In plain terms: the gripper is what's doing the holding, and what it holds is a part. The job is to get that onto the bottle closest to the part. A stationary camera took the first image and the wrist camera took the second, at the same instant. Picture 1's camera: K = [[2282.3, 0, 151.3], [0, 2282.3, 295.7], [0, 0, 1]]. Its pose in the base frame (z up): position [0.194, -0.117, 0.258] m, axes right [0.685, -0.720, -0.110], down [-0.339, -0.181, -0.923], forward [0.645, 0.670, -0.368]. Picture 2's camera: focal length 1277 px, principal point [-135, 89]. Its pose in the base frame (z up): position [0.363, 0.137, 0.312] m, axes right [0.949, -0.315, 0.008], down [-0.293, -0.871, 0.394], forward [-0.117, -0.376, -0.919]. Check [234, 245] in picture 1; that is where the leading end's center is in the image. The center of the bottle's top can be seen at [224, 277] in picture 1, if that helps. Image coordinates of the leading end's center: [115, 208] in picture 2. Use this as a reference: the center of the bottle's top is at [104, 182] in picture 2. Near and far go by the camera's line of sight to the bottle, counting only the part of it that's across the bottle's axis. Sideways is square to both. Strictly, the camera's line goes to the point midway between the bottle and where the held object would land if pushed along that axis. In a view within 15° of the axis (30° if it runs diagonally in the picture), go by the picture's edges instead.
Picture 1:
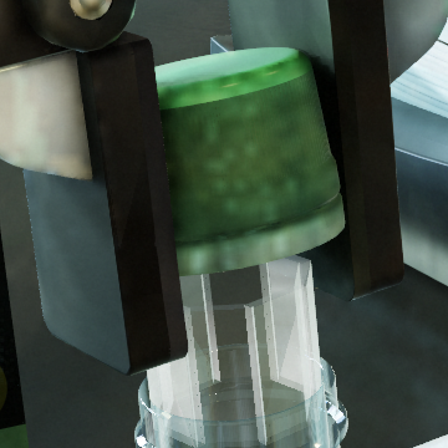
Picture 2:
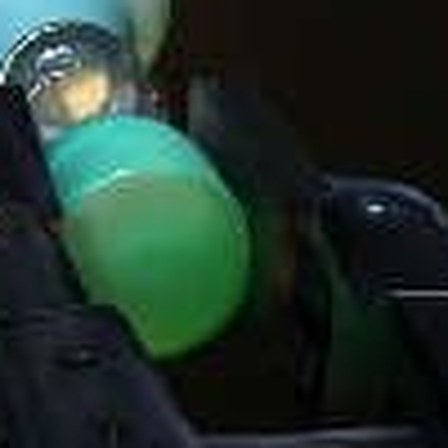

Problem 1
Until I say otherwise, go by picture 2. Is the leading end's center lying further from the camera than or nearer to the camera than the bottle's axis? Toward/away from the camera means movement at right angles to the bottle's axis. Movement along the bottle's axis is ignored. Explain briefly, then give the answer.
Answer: Picture 2: leading end at [115, 208], bottle at [104, 182]
Picture 1: leading end at [234, 245], bottle at [224, 277]
Let g be the gap along the axis, d the offset away from picture 2's camera, and s the offset to the right in picture 2
s ≈ 0.2 mm
In picture 2 it looks 3.6 mm out along the axis: 0.49 g + 0.87 d = 3.6
In picture 1 it looks 3.5 mm out along the axis: 0.93 g - 0.23 d + 0.28 s = 3.5
Solving: g = 4.1 mm, d = 1.8 mm
=> Further
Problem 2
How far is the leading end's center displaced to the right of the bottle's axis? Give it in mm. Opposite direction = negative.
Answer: 0.2
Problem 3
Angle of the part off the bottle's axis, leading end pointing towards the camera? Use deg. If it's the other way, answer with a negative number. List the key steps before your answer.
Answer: Leading end at [115, 208]
20 mm back along its center line: [149, 264]
If it were straight, that would be at [148, 291]
The difference has a component of 23.7 px nearer to the camera
At about 7.44 px/mm, that's 23.7 / 7.44 = 3.2 mm
Its tail end leans asin(3.2 / 20) = 9° that way, so its leading end points further from the camera
=> -9
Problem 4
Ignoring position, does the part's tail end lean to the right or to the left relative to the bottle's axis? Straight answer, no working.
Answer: Right
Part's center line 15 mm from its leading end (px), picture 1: [210, 117]
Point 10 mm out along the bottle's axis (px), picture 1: [216, 196]
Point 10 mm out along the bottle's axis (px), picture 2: [118, 219]
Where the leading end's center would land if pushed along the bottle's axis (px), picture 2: [109, 193]
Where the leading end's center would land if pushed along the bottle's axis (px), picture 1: [238, 279]
